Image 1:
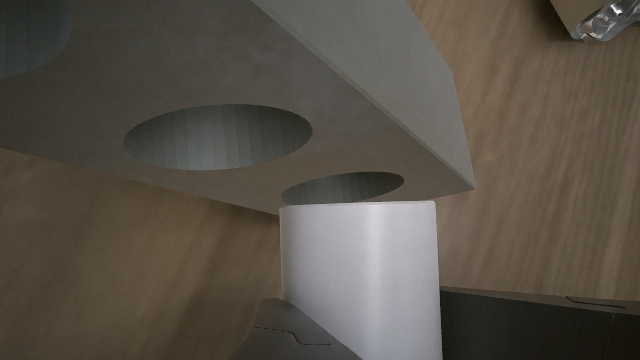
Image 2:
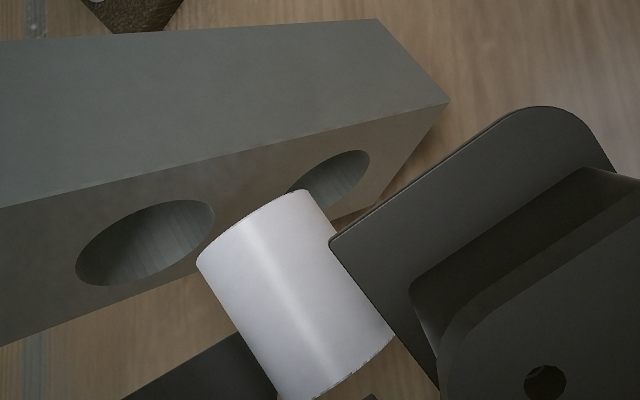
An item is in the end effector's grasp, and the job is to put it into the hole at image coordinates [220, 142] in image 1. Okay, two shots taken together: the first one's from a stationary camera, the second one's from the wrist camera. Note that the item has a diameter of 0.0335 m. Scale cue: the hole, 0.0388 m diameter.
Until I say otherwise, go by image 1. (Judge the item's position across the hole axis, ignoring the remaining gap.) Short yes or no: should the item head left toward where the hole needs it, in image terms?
Yes

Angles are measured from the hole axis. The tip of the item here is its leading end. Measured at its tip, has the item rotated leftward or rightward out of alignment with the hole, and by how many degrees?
Rightward, 5°

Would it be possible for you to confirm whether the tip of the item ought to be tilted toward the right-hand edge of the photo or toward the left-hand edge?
It ought to be tilted toward the left-hand edge.

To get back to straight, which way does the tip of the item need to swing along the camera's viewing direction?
Away from the camera

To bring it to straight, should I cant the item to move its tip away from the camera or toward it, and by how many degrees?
Tip away from the camera, 12°

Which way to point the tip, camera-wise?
Away from the camera.

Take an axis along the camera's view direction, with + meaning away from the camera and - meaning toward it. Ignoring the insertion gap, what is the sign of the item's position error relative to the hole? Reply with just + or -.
+
